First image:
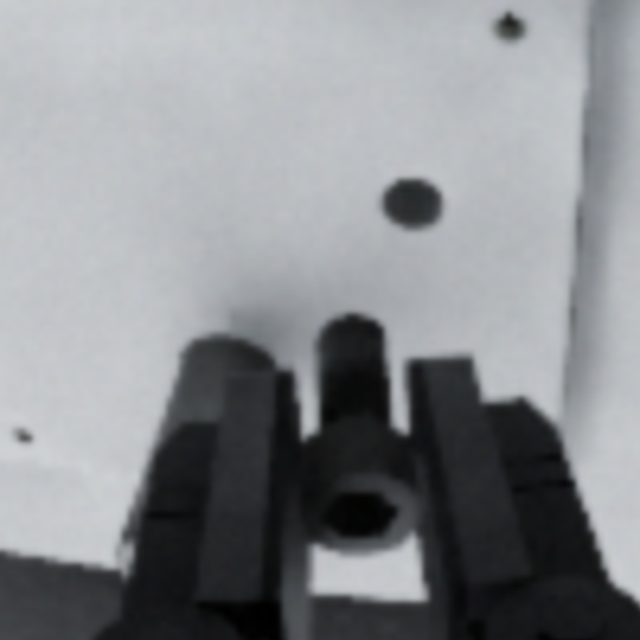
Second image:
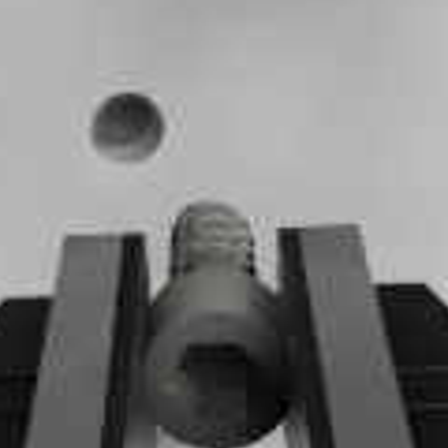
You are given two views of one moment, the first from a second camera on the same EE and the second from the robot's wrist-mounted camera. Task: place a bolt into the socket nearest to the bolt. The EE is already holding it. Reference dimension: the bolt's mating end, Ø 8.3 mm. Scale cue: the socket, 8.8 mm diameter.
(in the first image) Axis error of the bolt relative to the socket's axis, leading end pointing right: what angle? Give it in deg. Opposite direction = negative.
-9.6
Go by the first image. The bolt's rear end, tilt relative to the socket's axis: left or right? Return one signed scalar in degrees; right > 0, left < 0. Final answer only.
9.6
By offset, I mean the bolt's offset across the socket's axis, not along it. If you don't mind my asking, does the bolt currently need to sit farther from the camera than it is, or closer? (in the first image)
farther
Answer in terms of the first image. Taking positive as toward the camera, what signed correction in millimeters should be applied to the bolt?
-3.5 mm
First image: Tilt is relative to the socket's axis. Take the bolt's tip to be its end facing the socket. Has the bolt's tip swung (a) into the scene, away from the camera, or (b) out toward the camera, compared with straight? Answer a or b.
a
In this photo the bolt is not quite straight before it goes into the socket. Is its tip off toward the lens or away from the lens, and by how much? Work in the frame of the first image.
Away from the lens, 7.7°
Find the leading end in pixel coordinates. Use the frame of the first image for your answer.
[350, 339]
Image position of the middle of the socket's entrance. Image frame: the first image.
[412, 204]
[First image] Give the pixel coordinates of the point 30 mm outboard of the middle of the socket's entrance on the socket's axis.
[385, 357]
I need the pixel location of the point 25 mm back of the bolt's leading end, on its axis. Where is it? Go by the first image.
[358, 492]
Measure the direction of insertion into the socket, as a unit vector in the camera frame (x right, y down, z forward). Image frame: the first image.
[0.15, -0.60, 0.79]
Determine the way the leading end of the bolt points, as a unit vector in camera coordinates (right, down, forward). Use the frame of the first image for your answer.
[-0.04, -0.51, 0.86]
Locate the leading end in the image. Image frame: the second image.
[211, 237]
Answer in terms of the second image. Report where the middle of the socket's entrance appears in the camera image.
[127, 129]
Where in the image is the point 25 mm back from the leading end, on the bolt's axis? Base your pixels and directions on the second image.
[217, 362]
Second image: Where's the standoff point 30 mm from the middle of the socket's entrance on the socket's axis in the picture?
[169, 196]
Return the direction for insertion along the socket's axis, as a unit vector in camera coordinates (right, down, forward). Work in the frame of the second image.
[-0.16, -0.14, 0.98]
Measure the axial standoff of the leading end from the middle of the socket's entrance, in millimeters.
31.4 mm
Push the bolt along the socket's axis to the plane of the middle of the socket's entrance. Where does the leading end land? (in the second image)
[159, 160]
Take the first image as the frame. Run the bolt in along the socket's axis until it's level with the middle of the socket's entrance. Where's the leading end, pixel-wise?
[384, 179]
